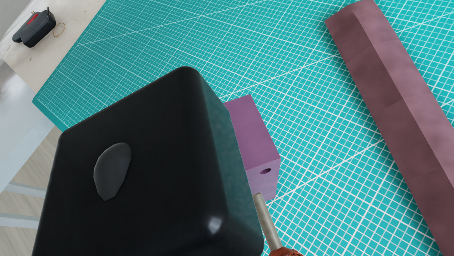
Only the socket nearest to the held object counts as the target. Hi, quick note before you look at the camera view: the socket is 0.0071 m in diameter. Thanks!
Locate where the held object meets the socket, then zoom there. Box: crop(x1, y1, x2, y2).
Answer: crop(190, 110, 310, 230)
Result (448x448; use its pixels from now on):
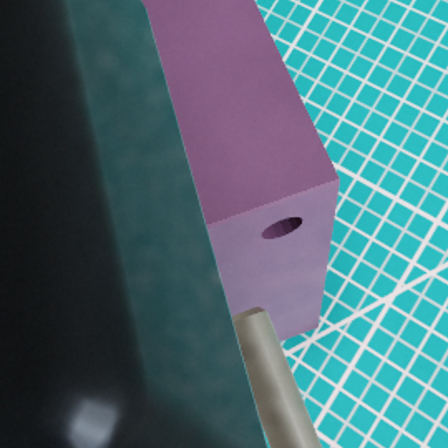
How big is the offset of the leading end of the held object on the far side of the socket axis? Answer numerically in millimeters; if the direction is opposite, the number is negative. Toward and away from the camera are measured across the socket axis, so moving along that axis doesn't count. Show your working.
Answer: Leading end at [242, 313], socket at [282, 228]
Gap along the axis ≈ 15.9 mm
Pushed straight in, it lands at [203, 215]
Its miss has a component of 41.9 px to the near side
Scale that way ≈ 2.32 px/mm
Offset = 41.9 / 2.32 = 18.1 mm
Answer: -18.1
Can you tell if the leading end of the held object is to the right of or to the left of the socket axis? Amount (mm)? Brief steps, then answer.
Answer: Leading end at [242, 313], socket at [282, 228]
Gap along the axis ≈ 15.9 mm
Pushed straight in, it lands at [203, 215]
Its miss has a component of 67.2 px left
Scale that way ≈ 6.44 px/mm
Offset = 67.2 / 6.44 = 10.4 mm
Answer: Left, 10.4 mm
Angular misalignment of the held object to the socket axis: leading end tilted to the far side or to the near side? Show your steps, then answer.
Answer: If it were straight, the held object would be seen about 73° from end-on
It's seen about 86° from end-on
Its rear end leans 86 - 73 = 13° to the far side, so its leading end points to the near side
Answer: Near side
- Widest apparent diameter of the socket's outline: 45 px
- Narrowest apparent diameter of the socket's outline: 15 px
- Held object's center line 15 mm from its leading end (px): [284, 417]
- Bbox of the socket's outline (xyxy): [261, 216, 302, 239]
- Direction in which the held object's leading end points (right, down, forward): [-0.35, -0.89, 0.30]
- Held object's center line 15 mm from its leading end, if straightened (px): [283, 415]
